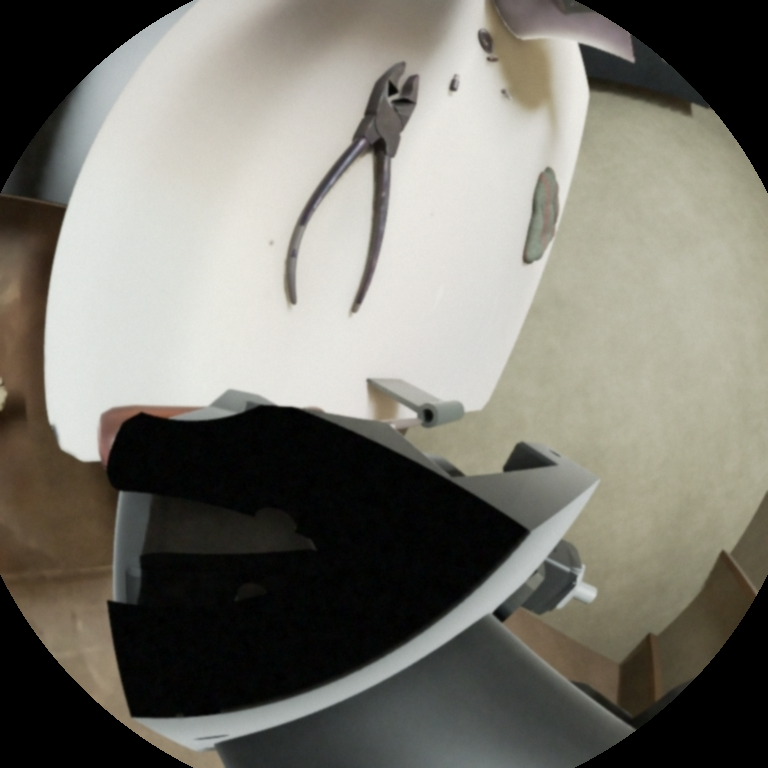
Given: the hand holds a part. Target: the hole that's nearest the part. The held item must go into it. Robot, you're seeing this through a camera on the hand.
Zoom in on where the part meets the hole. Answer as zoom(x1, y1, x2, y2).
zoom(370, 370, 470, 470)
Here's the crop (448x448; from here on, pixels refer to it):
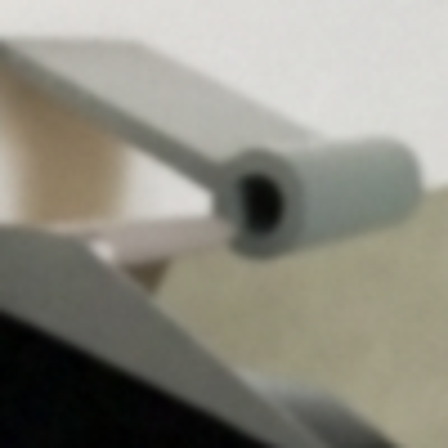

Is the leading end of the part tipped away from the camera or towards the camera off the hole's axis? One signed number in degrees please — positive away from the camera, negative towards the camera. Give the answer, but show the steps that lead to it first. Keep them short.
If it were straight, the part would be seen about 31° from end-on
It's seen about 29° from end-on
Its back end leans 31 - 29 = 2° towards the camera, so its leading end points away from the camera
Final answer: 2

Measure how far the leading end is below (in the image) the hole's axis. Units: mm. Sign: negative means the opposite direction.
3.4

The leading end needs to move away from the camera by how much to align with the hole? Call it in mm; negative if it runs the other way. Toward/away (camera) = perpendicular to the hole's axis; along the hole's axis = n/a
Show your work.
Leading end at (233, 230), hole at (256, 204)
Gap along the axis ≈ 0.1 mm
Pushed straight in, it lands at (233, 230)
Its miss has a component of 27.2 px away from the camera
Scale that way ≈ 5.39 px/mm
Offset = 27.2 / 5.39 = 5.0 mm
Final answer: -5.0
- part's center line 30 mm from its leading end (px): (131, 241)
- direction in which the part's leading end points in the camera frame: [0.59, 0.05, 0.81]
